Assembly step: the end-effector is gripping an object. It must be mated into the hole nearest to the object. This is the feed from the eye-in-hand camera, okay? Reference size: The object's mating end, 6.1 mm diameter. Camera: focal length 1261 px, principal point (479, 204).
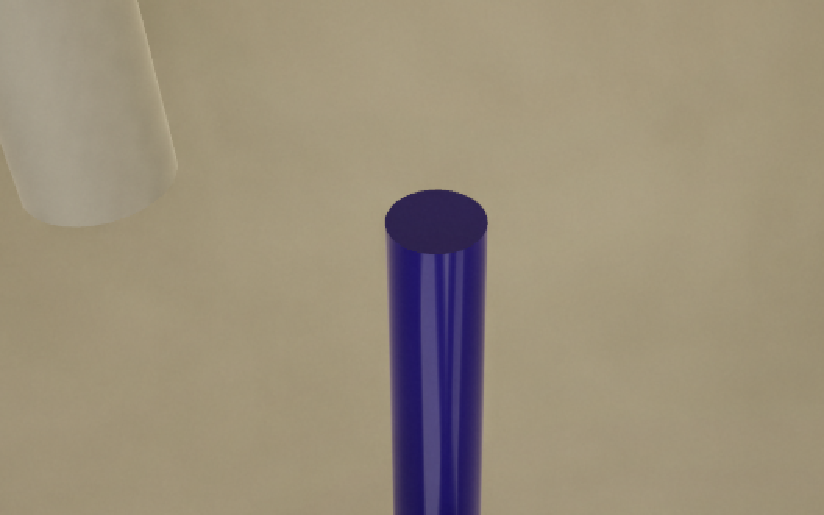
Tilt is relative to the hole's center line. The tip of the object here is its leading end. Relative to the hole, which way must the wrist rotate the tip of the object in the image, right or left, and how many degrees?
Left, 4 degrees
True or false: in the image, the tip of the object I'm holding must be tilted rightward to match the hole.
False
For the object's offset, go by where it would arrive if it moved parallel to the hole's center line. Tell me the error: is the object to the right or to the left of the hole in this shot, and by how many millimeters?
To the right, 17.6 millimeters
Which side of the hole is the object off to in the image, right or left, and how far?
Right, 17.6 mm
